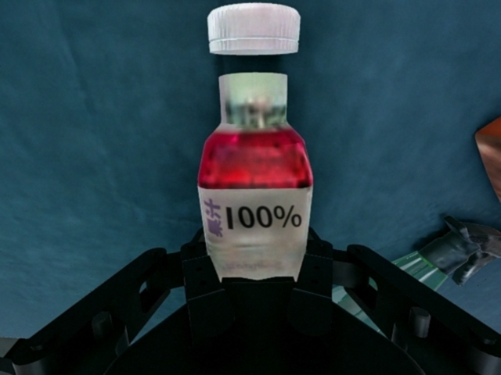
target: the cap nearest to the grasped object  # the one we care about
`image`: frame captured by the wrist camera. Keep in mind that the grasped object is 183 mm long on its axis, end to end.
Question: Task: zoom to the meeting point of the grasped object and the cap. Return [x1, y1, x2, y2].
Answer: [90, 20, 380, 310]
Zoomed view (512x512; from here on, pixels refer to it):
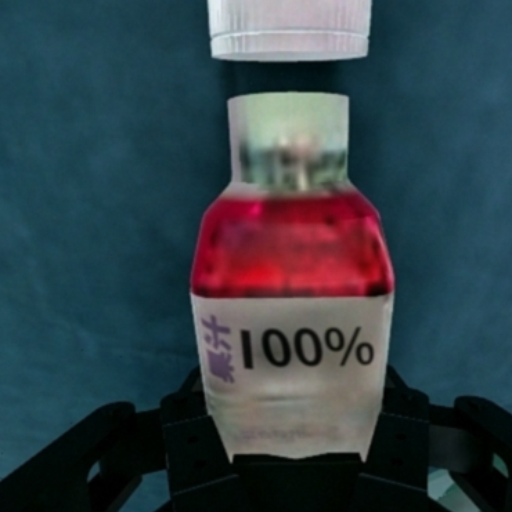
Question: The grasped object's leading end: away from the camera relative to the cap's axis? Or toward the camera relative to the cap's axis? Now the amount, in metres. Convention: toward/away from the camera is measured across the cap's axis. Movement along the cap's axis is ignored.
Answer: Can't tell exactly from this view: probably between 0.0030 m toward and 0.0190 m away. I'd look again from closer, or from another side.
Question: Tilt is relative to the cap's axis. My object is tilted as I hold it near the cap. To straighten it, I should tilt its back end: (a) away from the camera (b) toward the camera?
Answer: a
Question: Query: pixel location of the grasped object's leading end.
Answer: [288, 99]
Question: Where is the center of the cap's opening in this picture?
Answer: [289, 56]
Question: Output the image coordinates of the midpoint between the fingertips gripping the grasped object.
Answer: [291, 375]
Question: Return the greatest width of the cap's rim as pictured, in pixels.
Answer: 138
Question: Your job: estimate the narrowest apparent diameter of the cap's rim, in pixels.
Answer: 10
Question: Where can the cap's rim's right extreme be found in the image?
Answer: [357, 56]
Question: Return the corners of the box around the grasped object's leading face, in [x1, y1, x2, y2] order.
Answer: [228, 91, 348, 105]
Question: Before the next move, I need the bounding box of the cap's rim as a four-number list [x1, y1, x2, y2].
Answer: [220, 50, 358, 59]
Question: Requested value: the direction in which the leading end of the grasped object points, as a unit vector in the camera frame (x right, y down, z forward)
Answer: [-0.02, -0.91, -0.42]
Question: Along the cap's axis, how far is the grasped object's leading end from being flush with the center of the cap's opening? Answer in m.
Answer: 0.0098 m
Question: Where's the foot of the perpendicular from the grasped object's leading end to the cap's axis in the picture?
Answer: [288, 99]
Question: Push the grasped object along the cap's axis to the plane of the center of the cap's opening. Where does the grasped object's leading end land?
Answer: [288, 56]
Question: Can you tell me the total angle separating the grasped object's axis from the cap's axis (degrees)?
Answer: 7.4
